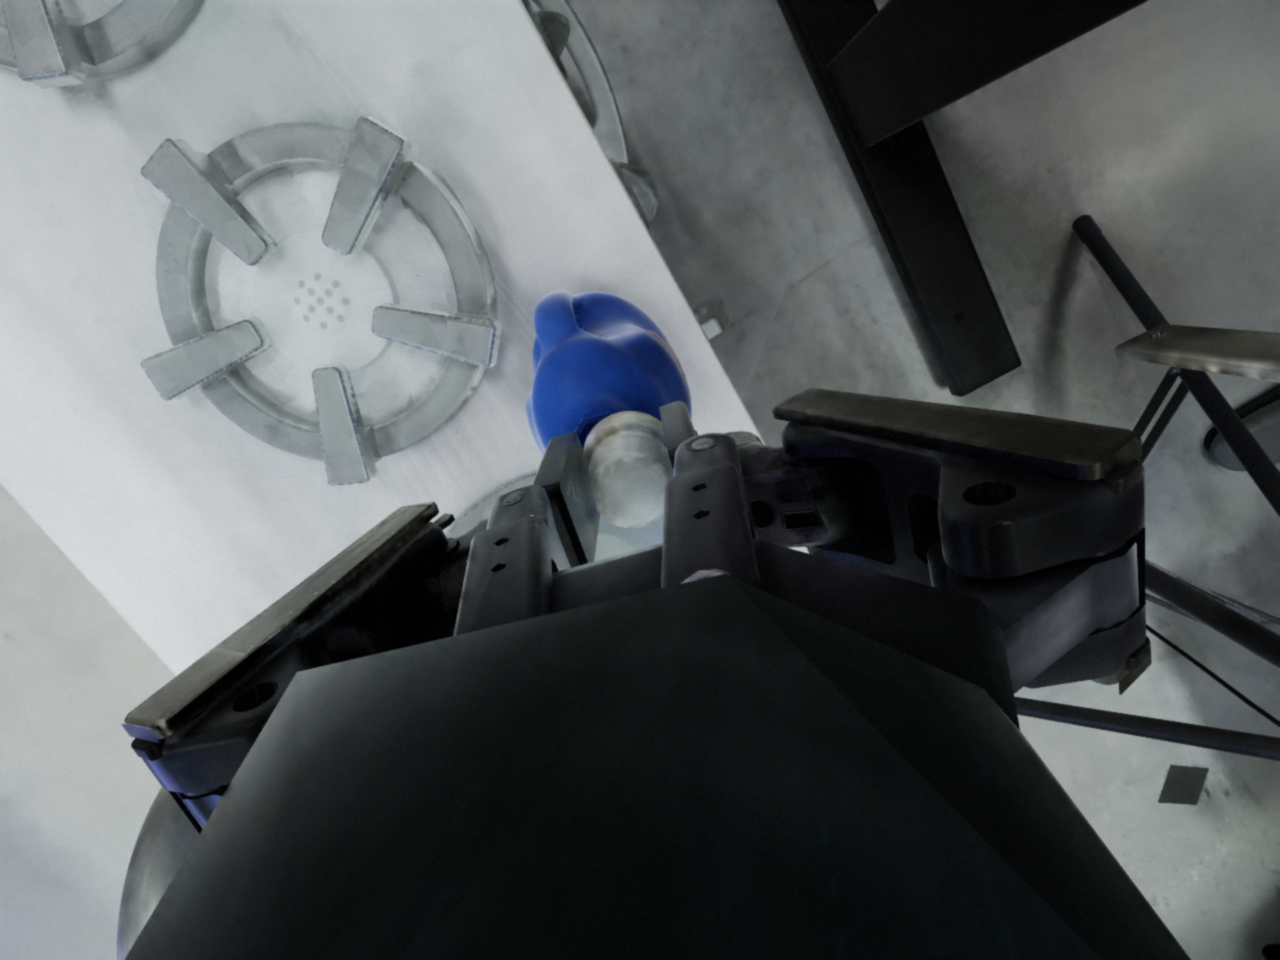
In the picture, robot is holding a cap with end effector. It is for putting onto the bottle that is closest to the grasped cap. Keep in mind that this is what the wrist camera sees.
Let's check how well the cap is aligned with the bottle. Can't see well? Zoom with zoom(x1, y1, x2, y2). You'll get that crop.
zoom(520, 320, 720, 520)
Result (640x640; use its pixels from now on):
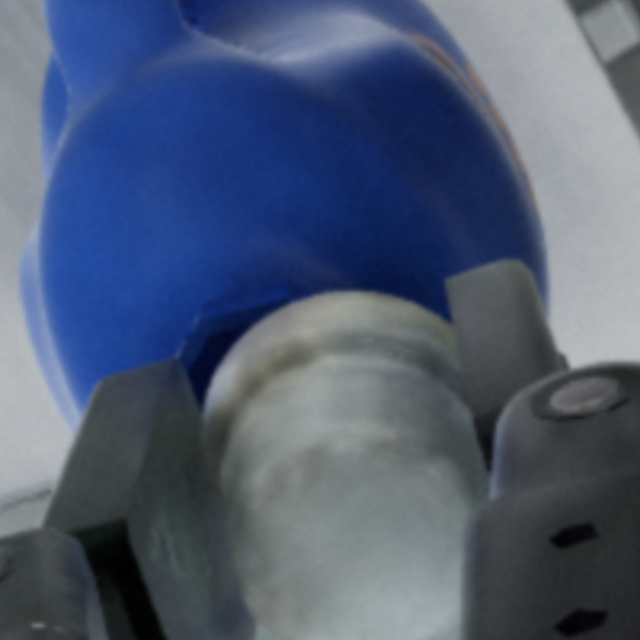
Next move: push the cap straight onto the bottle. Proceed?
Not yet. Swing the cap's tail end 3° left and 8° to the near side, pivoting on its leading end. Shift the cap 6.8 mm left. Then guide it straight on.
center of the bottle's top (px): [272, 413]
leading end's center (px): [351, 428]
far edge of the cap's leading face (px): [334, 560]
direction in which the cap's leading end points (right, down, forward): [-0.03, -0.44, 0.90]
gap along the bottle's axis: 3.5 mm
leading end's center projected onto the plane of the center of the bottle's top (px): [352, 417]
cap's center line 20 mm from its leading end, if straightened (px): [348, 500]
